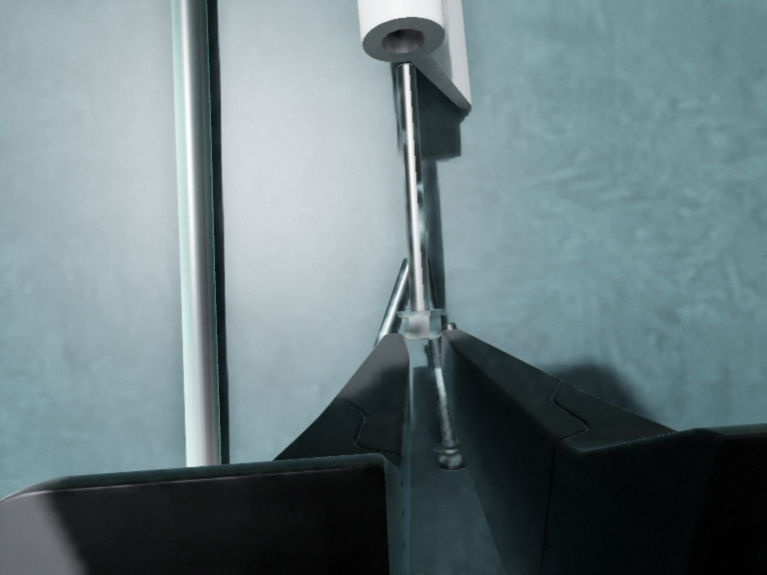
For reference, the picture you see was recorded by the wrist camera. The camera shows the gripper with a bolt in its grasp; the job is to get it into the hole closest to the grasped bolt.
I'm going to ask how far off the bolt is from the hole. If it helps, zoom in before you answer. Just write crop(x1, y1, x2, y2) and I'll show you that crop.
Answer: crop(290, 0, 530, 240)
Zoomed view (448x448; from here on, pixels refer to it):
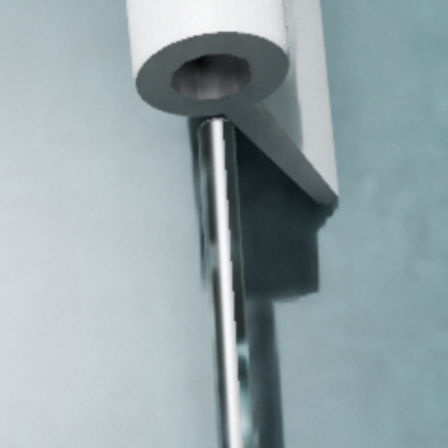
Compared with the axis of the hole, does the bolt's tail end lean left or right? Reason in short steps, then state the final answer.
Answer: Leading end at [215, 125]
30 mm back along its center line: [231, 374]
If it were straight, that would be at [239, 374]
The difference has a component of 7.9 px left
At about 8.45 px/mm, that's 7.9 / 8.45 = 0.9 mm
Its tail end leans asin(0.9 / 30) = 2° that way, so its leading end points right
Answer: Left
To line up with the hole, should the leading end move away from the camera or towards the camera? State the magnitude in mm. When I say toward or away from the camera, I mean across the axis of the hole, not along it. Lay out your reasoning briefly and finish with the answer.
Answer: Leading end at [215, 125], hole at [212, 77]
Gap along the axis ≈ 4.0 mm
Pushed straight in, it lands at [212, 92]
Its miss has a component of 14.3 px away from the camera
Scale that way ≈ 4.46 px/mm
Offset = 14.3 / 4.46 = 3.2 mm
Answer: Towards, 3.2 mm
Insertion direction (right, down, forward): [-0.09, -1.00, 0.03]
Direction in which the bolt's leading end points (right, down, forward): [-0.06, -1.00, 0.03]
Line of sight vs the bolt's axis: 64 degrees
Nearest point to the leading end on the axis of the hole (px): [215, 111]
